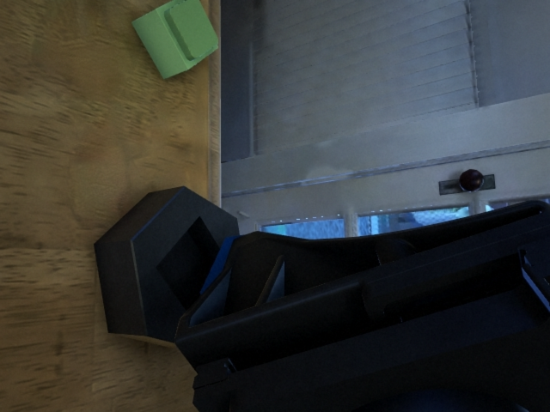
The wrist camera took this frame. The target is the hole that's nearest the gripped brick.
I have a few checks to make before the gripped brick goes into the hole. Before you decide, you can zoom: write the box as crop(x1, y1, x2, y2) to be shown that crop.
crop(50, 162, 300, 412)
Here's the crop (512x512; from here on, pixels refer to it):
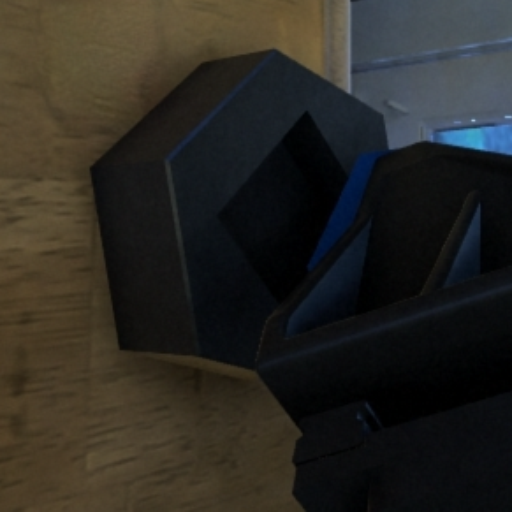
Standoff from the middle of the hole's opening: 0.0208 m
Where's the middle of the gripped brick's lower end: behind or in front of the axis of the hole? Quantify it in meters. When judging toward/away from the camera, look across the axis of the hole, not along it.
In front, 0.0011 m
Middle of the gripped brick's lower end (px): (369, 258)
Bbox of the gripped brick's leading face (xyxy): [305, 153, 421, 366]
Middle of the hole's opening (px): (303, 219)
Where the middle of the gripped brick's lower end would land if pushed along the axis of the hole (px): (300, 258)
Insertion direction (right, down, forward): [-0.81, 0.11, 0.57]
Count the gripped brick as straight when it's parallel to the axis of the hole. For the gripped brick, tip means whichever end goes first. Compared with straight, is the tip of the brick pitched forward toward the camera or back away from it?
The tip is pitched forward toward the camera.
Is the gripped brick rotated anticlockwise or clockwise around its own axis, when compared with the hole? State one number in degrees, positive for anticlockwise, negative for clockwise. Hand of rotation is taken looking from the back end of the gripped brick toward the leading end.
5.5
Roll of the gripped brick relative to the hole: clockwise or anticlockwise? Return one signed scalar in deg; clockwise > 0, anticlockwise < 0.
-5.5
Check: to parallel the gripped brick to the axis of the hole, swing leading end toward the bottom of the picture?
No
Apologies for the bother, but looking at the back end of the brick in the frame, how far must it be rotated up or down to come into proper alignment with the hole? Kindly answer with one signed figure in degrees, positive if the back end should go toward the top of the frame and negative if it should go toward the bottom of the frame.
-3.5°
